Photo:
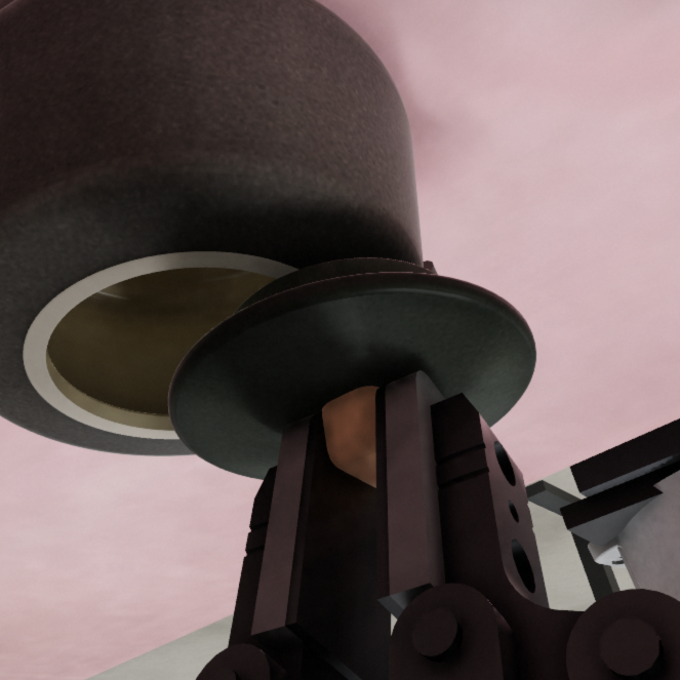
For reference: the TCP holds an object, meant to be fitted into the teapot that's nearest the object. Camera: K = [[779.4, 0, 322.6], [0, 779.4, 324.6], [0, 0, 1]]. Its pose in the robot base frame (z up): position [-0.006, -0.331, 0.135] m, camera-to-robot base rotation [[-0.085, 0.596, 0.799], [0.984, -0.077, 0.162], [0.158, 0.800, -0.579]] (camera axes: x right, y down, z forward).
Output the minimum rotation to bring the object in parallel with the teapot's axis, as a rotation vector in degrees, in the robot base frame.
[-1, 0, 0]
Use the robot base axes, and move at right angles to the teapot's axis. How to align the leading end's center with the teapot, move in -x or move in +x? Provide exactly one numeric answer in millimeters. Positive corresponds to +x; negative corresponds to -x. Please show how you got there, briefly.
Move right ≈ -26.2 mm, along [-0.11, 0.99, 0.00]
Move away from the camera ≈ 5.7 mm, along [0.99, 0.11, 0.00]
x: -26.2 × -0.11 + 5.7 × 0.99 = 8.5 mm
Answer: +8.5
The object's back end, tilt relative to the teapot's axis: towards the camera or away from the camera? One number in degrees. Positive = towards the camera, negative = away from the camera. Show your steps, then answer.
Leading end at [342, 337]
20 mm back along its center line: [362, 439]
If it were straight, that would be at [364, 439]
The difference has a component of 0.0 px towards the camera
At about 2.94 px/mm, that's 0.0 / 2.94 = 0.0 mm
Its back end leans asin(0.0 / 20) = 0° that way
Answer: 0
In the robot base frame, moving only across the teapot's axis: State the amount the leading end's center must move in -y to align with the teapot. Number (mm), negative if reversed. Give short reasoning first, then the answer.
Move right ≈ -26.2 mm, along [-0.11, 0.99, 0.00]
Move away from the camera ≈ 5.7 mm, along [0.99, 0.11, 0.00]
y: -26.2 × 0.99 + 5.7 × 0.11 = -25.3 mm
Answer: +25.3
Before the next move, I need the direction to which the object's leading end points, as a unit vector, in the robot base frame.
[0.00, 0.01, -1.00]
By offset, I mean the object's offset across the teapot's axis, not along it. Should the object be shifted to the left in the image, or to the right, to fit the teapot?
It should be shifted to the left.
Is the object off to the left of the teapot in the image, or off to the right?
It's off to the right.
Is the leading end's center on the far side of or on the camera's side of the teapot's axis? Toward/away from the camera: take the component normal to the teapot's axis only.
Camera's side
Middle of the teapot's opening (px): [195, 361]
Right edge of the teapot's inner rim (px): [336, 340]
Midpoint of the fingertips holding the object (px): [384, 468]
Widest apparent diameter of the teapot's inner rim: 290 px
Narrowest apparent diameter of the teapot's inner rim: 161 px
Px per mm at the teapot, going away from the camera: 3.2
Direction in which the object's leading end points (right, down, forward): [-0.14, -0.80, 0.58]
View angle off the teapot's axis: 56°
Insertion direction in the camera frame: [-0.16, -0.80, 0.58]
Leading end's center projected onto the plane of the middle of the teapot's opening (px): [339, 321]
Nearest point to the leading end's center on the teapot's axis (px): [197, 376]
